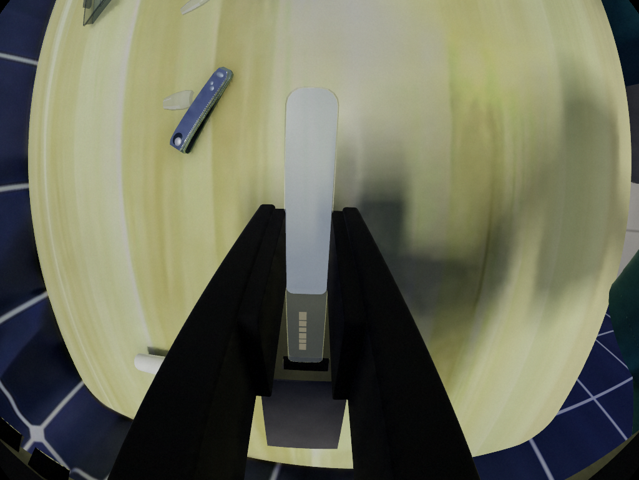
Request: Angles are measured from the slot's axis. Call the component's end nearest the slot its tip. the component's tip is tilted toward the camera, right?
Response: no
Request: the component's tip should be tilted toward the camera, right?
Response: yes
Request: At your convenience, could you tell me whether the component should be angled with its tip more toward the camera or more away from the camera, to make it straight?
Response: Toward
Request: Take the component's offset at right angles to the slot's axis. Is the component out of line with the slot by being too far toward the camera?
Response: No
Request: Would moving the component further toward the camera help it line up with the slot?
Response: Yes
